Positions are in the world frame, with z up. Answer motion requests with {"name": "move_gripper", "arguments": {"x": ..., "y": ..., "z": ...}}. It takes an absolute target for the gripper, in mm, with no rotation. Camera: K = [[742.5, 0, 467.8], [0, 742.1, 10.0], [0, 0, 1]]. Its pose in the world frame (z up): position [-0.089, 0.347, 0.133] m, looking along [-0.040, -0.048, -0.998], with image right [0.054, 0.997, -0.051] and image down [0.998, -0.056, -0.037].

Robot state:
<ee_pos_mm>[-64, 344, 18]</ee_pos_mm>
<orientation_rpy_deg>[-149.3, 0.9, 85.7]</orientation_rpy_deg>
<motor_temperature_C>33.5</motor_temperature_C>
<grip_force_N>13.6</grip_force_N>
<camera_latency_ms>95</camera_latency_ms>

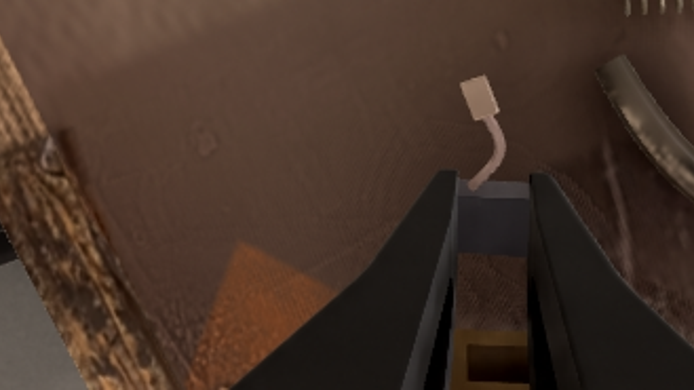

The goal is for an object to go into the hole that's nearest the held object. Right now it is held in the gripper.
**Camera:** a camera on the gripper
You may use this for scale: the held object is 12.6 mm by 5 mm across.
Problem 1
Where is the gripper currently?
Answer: [-64, 344, 18]
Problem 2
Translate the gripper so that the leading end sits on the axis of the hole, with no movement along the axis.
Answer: {"name": "move_gripper", "arguments": {"x": -63, "y": 347, "z": 20}}
